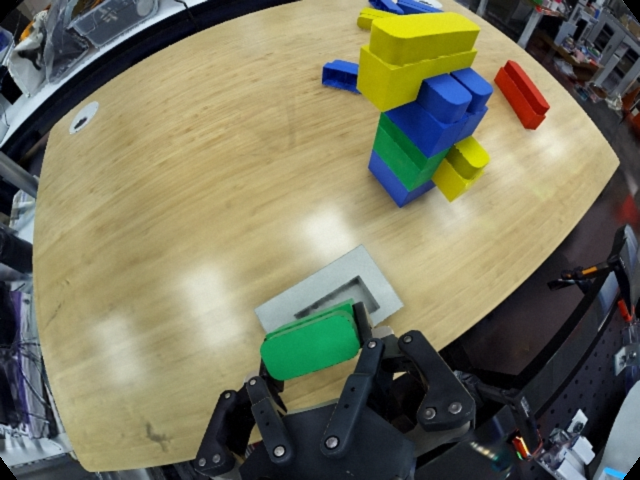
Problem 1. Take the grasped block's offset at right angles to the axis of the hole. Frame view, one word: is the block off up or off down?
down
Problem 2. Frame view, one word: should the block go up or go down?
up
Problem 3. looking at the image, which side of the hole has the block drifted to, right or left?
left
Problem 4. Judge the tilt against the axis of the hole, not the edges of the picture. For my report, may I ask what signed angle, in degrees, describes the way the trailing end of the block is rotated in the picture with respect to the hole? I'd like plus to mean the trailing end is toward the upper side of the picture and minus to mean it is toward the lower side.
-11°
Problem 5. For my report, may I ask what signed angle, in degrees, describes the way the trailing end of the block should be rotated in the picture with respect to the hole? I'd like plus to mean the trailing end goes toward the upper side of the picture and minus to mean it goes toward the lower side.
+11°
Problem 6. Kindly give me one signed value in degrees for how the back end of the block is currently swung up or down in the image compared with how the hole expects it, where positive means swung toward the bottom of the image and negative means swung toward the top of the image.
+11°
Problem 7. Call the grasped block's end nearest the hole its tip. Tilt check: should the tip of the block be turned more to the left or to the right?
left
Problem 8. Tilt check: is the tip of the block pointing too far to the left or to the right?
right
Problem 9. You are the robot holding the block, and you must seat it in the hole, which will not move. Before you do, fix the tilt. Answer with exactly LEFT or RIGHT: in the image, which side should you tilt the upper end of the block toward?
RIGHT
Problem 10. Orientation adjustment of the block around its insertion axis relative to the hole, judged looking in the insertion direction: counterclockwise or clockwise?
counterclockwise
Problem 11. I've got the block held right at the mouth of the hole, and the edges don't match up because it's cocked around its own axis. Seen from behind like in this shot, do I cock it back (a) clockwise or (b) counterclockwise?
b
